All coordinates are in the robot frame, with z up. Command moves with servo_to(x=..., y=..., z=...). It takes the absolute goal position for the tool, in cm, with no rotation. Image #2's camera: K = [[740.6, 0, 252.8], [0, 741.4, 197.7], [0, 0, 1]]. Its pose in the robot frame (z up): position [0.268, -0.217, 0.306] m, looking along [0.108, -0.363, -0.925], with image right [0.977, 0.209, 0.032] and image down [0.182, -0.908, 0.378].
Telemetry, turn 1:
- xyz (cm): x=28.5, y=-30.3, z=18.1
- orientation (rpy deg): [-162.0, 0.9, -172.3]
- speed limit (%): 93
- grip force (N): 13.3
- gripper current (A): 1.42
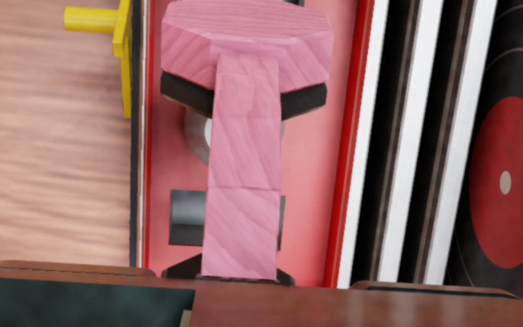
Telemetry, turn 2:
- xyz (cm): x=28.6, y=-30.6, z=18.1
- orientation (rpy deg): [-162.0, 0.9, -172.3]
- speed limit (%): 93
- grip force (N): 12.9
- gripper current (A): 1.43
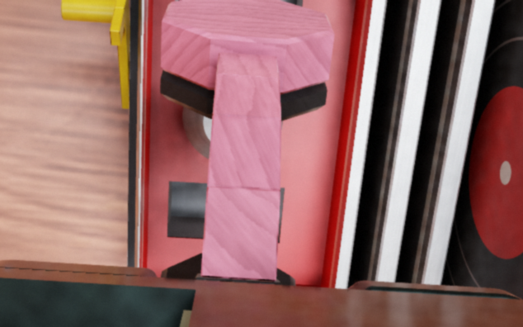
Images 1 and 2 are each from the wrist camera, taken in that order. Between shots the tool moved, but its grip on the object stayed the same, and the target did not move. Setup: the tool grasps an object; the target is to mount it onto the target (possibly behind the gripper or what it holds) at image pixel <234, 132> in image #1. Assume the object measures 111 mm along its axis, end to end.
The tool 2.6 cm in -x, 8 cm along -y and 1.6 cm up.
servo_to(x=26.0, y=-38.6, z=19.7)
